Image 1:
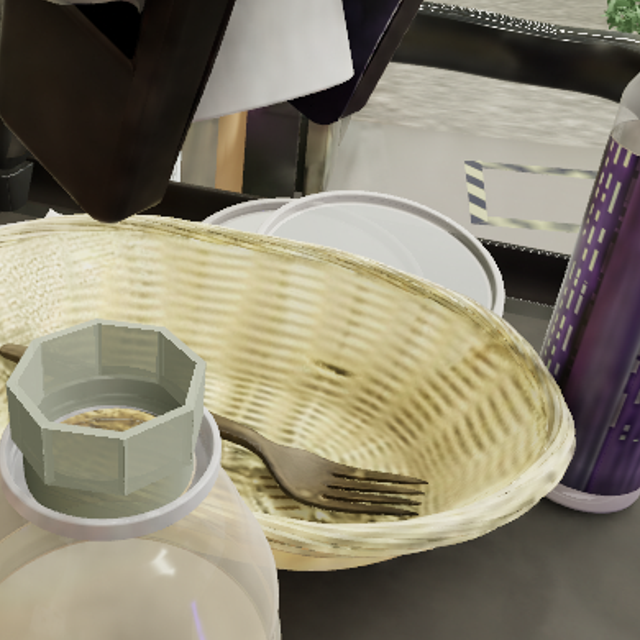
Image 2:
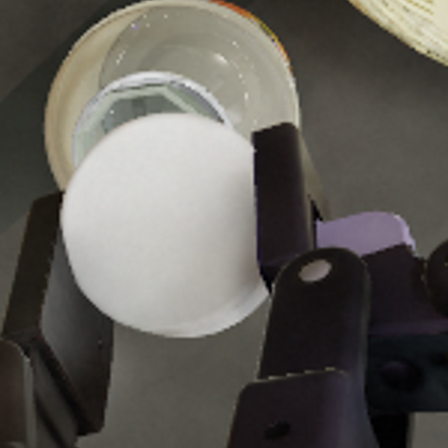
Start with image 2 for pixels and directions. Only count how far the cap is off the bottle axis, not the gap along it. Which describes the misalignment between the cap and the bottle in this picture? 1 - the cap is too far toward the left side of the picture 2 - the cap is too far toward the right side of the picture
2
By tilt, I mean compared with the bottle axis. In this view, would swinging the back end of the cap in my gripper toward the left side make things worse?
Yes
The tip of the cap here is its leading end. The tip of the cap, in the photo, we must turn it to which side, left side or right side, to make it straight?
left
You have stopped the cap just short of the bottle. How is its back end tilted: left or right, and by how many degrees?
Left, 6°
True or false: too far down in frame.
True
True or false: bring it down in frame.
False
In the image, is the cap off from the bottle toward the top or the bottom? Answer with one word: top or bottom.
bottom
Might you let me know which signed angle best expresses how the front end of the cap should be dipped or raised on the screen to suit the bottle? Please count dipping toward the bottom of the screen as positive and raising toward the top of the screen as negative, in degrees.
-19°
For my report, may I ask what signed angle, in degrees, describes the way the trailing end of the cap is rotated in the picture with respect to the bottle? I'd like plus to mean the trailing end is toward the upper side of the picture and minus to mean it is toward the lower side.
+19°
